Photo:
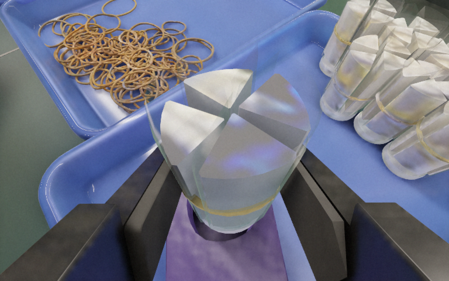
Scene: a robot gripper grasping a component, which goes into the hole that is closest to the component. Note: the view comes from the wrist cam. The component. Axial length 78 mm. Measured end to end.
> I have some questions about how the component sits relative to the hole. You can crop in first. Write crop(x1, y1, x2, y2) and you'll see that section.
crop(110, 51, 340, 281)
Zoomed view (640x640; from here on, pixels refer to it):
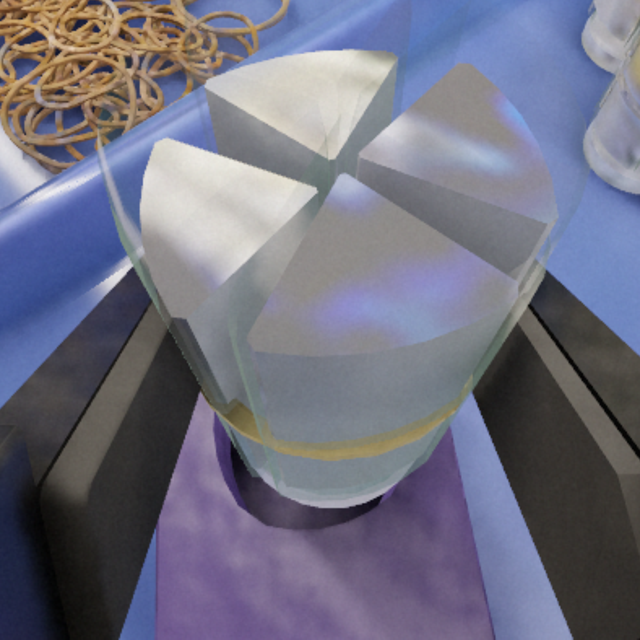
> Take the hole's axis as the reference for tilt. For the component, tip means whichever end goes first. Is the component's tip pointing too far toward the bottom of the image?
Yes
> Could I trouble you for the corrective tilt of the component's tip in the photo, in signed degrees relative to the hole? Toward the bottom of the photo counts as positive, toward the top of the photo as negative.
-7°
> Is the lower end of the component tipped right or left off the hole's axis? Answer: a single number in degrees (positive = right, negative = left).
+1
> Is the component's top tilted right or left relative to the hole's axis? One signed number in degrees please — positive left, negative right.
+1
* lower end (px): x=330, y=409
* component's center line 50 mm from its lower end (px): x=334, y=272
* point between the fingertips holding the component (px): x=334, y=299
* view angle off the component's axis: 19°
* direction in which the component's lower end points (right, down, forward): [0.01, 0.56, 0.83]
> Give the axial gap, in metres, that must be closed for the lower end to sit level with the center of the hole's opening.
Can't tell exactly when looking along the axis: probably 0.0000 to 0.0110 m. A look from the side would settle it.
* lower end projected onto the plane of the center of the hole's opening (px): x=329, y=419
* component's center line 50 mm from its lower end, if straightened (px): x=342, y=314
